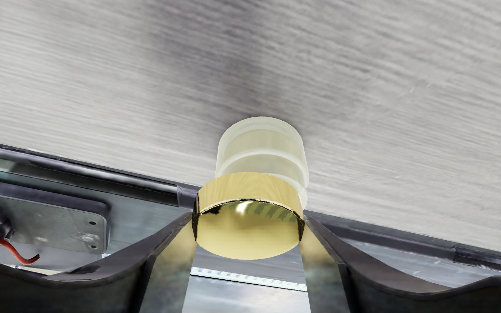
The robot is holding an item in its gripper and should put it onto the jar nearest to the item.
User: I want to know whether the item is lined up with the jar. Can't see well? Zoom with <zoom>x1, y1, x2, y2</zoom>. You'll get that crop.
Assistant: <zoom>110, 80, 330, 300</zoom>
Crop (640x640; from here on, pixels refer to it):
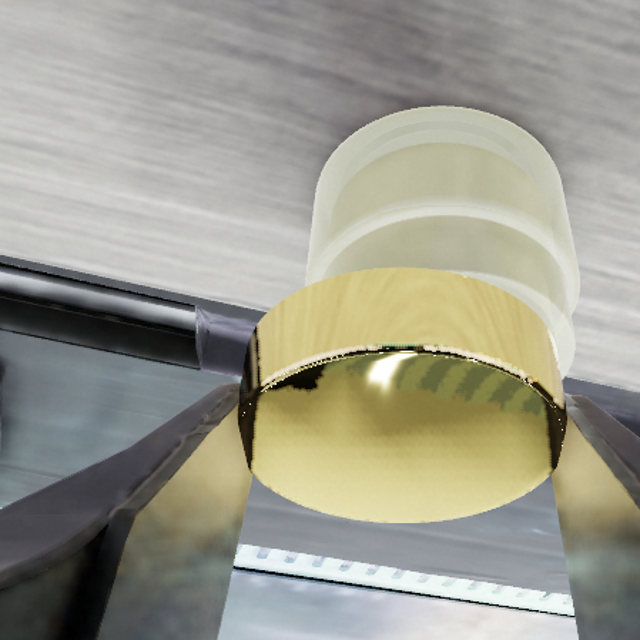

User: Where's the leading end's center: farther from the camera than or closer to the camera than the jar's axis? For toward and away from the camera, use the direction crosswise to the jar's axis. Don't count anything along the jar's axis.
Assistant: Closer
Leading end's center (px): (401, 370)
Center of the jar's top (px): (444, 357)
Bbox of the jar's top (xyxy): [314, 269, 575, 427]
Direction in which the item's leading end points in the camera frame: [0.00, -0.70, 0.71]
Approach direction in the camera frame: [0.00, -0.70, 0.71]
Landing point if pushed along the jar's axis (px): (402, 350)
